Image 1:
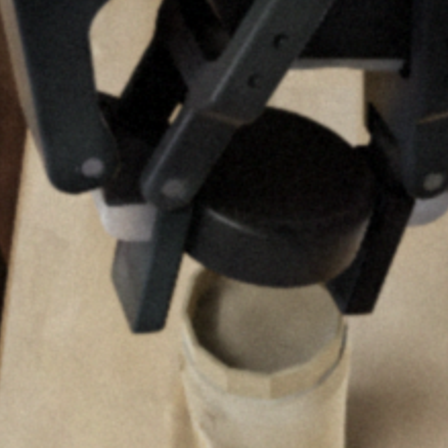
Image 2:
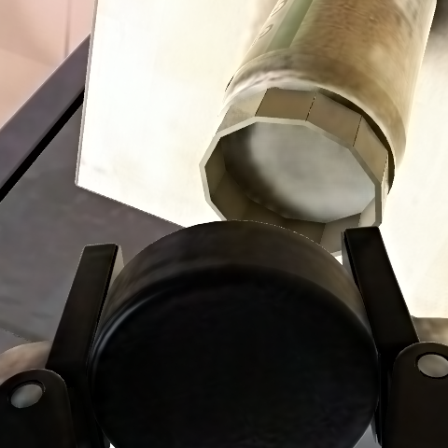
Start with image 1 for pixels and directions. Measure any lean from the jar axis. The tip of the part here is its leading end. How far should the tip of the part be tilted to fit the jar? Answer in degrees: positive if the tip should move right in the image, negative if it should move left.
+14°
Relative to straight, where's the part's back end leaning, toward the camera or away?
It's leaning away from the camera.
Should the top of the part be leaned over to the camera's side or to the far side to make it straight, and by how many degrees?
To the camera's side, 18 degrees.
